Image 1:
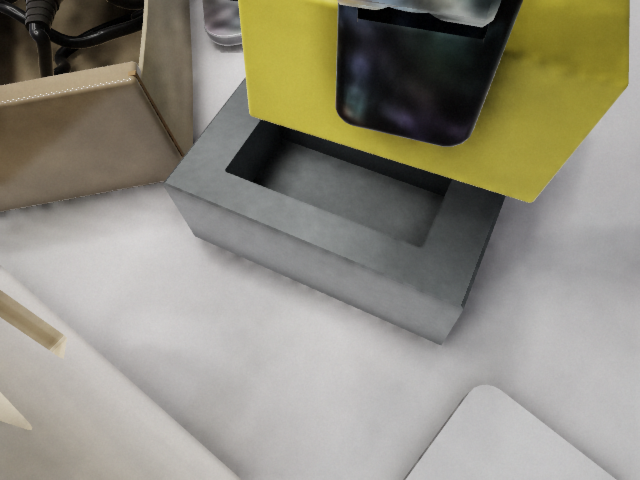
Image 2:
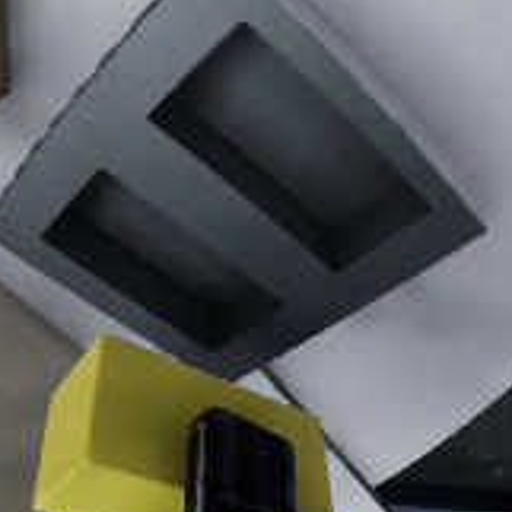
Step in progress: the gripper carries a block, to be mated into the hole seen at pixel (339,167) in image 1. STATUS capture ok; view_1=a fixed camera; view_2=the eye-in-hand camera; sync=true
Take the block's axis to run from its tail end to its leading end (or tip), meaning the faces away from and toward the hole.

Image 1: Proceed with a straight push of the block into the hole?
No. Tilt the block's tail end 7 degrees left, pivoting on its leading end. Turn it 7 degrees clockwise, as seen from its tail end. Shift the block 14.4 mm left and 8.8 mm away from the camera. Then guide it straight in.
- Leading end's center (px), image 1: (402, 111)
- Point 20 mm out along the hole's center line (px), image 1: (338, 116)
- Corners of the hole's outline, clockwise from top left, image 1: (273, 101), (459, 163), (421, 248), (223, 171)
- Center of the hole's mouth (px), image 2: (163, 271)
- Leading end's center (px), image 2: (189, 407)
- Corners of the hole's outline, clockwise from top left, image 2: (100, 166), (286, 305), (212, 353), (38, 238)
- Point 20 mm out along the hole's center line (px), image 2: (148, 330)
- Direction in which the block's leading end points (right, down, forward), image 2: [-0.02, -0.72, 0.69]
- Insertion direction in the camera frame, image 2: [0.10, -0.71, 0.70]
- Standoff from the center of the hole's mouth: 31.2 mm
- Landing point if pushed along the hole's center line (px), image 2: (205, 310)
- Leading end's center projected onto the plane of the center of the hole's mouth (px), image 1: (391, 194)
